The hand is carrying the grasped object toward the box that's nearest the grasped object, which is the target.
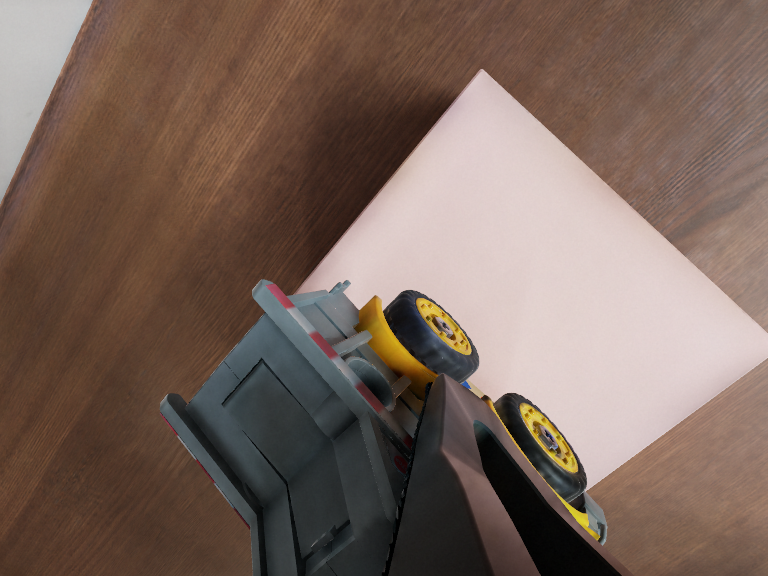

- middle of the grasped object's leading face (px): (434, 422)
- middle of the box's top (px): (486, 350)
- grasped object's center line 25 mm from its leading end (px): (413, 455)
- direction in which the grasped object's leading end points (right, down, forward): [0.35, -0.10, 0.93]
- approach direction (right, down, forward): [0.17, -0.26, 0.95]
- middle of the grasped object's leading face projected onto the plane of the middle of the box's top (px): (444, 340)
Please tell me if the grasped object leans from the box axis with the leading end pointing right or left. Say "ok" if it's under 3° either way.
right
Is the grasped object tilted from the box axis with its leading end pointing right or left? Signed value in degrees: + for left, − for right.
-10
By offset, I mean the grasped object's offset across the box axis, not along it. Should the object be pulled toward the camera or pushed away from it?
pushed
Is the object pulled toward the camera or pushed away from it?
pulled
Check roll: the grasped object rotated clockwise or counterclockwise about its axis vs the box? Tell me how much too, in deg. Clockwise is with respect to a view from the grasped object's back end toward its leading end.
1° clockwise
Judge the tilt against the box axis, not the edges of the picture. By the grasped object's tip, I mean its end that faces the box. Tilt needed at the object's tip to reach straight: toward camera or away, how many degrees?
Toward, 9°
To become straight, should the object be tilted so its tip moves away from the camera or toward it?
It should be tilted so its tip moves toward the camera.
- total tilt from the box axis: 14°
